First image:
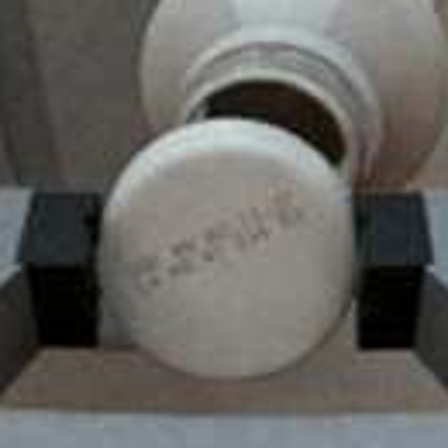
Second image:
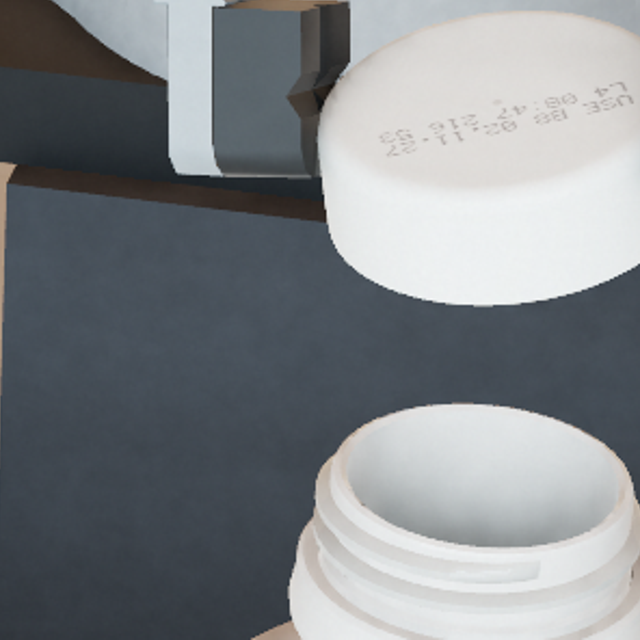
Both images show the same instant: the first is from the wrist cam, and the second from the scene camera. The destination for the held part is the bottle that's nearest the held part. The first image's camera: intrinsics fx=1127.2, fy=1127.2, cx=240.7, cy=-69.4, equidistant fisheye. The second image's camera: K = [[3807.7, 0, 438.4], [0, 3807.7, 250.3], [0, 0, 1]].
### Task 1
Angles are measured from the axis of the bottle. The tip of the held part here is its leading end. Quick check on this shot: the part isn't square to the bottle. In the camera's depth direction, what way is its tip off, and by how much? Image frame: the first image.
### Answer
Away from the camera, 12°
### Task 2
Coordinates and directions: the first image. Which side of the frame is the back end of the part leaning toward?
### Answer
Right
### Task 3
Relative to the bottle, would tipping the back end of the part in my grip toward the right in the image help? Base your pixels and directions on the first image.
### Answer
No
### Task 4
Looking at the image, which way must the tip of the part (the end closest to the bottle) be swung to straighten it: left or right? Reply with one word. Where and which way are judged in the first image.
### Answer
right
